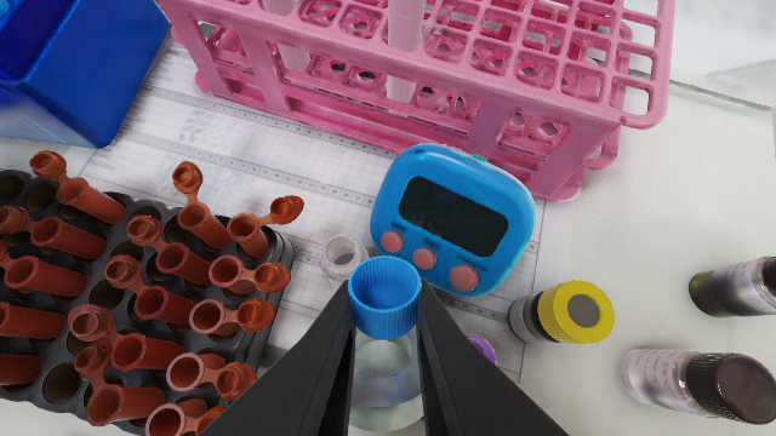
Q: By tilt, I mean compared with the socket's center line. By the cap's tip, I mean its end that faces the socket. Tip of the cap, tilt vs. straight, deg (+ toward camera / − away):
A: -12.0°

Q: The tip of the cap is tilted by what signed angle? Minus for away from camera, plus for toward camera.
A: -12.0°

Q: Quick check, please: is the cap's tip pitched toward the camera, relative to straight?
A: No

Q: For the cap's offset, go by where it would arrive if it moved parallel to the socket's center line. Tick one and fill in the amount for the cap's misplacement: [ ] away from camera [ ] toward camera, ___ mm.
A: Toward camera, 10.9 mm

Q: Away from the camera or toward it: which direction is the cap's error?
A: Toward the camera.

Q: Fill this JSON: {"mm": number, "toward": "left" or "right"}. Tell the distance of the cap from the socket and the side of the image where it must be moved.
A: {"mm": 1.9, "toward": "left"}

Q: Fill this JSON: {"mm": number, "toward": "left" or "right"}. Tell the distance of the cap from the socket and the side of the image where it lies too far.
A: {"mm": 1.9, "toward": "right"}

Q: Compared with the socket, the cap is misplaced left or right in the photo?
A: Right
